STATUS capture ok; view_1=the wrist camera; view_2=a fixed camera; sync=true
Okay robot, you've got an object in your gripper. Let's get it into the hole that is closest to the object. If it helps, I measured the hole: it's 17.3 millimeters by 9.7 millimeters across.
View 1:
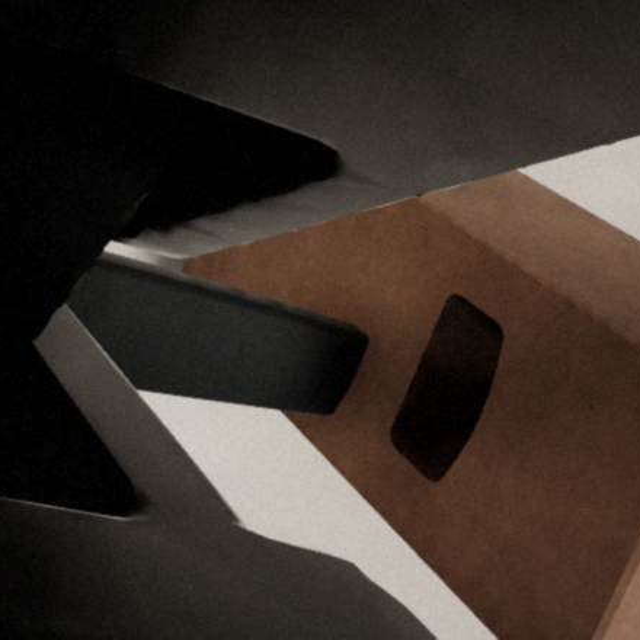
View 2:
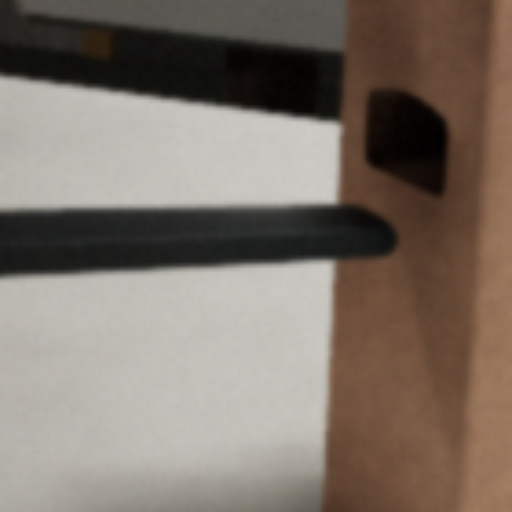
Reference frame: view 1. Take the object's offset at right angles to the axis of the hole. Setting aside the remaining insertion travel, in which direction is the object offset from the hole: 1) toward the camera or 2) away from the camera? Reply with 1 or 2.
2

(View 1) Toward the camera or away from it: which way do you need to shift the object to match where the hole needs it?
Toward

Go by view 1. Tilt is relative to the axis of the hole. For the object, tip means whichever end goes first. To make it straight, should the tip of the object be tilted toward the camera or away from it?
The tip should be tilted 4° toward the camera.

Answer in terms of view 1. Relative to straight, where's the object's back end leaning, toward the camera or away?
It's leaning toward the camera.

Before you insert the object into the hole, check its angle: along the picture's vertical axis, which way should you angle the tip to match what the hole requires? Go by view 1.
Up
